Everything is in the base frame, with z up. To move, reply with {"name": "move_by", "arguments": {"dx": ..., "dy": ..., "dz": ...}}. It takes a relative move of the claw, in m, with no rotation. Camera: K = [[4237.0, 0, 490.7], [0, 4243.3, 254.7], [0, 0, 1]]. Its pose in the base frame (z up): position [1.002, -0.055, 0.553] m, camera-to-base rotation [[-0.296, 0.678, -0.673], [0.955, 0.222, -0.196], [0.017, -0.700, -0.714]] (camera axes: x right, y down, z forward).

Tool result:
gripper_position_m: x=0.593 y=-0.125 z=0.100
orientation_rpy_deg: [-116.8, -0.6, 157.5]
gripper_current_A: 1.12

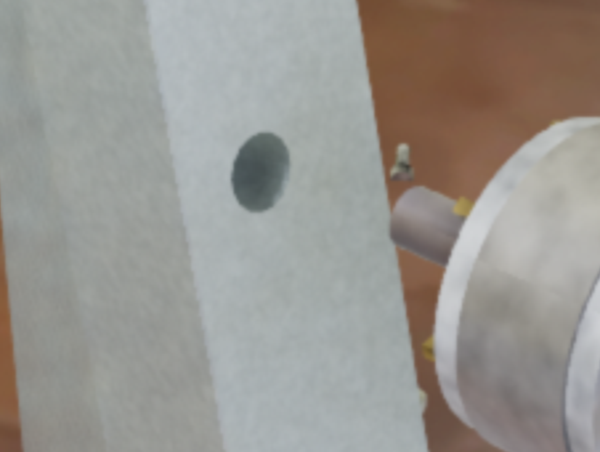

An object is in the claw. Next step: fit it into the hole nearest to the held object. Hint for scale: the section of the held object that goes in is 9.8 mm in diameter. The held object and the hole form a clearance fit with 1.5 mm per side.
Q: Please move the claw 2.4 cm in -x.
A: {"name": "move_by", "arguments": {"dx": -0.024, "dy": 0.000, "dz": 0.000}}
